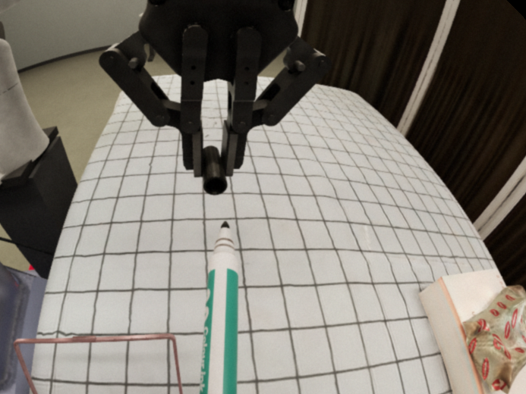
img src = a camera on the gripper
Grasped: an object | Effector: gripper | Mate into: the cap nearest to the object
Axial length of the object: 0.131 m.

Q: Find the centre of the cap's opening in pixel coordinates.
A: (215, 186)
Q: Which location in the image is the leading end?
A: (225, 221)
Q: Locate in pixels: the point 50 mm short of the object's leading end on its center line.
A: (222, 291)
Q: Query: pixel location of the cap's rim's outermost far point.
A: (216, 193)
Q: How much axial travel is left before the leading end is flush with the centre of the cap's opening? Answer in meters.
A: 0.0259 m
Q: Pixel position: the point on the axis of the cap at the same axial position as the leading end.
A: (219, 213)
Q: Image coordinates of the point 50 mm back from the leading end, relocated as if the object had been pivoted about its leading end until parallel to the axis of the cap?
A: (236, 291)
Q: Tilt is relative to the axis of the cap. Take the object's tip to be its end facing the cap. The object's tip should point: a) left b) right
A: a
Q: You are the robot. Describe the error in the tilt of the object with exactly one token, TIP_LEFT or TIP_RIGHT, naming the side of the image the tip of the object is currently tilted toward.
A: TIP_RIGHT
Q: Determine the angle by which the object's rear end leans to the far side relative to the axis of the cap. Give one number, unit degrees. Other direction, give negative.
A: -1
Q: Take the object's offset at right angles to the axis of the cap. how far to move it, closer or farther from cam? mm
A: closer, 8.1 mm
